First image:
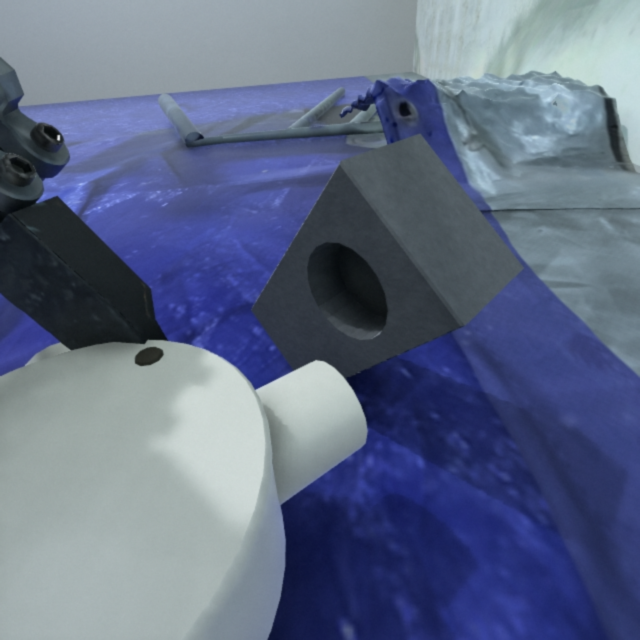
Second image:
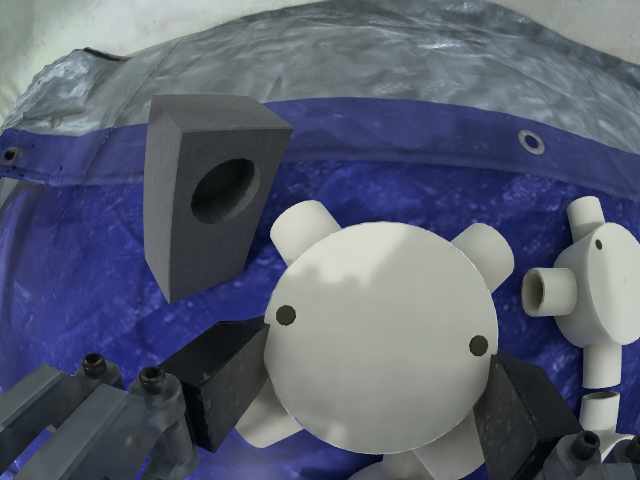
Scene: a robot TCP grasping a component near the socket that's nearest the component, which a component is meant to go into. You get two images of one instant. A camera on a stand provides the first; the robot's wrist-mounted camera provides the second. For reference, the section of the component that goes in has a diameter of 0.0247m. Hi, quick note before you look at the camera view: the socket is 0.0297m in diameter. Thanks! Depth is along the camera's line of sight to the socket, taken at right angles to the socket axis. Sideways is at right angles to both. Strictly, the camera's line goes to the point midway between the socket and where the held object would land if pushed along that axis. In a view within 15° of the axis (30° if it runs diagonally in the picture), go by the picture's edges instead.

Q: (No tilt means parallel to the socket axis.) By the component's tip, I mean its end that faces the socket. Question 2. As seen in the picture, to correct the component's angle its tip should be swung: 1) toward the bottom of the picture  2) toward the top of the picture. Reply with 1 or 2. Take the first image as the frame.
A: 2
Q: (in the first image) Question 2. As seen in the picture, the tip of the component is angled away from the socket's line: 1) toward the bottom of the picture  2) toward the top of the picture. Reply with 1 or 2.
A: 1
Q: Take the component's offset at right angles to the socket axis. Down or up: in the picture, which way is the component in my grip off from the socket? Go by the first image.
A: down
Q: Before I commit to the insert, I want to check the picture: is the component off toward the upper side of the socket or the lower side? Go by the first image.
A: It's off toward the lower side in the picture.
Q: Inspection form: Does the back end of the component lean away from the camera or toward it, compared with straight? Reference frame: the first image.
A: The back end leans 3° away from the camera.
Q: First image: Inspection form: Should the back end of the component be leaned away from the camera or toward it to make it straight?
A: The back end should be leaned 3° toward the camera.
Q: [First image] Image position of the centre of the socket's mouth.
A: (343, 293)
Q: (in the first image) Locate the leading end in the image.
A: (336, 402)
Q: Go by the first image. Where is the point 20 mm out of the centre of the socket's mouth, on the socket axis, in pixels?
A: (289, 328)
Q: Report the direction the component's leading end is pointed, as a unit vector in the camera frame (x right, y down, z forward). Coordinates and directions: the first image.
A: [0.81, -0.36, 0.46]
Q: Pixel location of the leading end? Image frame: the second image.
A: (297, 222)
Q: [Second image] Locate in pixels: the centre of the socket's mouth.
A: (227, 193)
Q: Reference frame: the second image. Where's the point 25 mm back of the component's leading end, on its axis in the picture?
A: (331, 271)
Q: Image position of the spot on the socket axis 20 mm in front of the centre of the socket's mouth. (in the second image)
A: (257, 228)
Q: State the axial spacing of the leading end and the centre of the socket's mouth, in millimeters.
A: 18.9
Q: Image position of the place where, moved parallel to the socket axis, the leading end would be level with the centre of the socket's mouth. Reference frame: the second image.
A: (269, 194)
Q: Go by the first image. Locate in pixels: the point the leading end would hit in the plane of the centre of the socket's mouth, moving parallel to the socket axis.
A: (381, 363)
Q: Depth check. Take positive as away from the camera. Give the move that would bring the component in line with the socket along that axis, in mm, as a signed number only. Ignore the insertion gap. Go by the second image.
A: -19.7
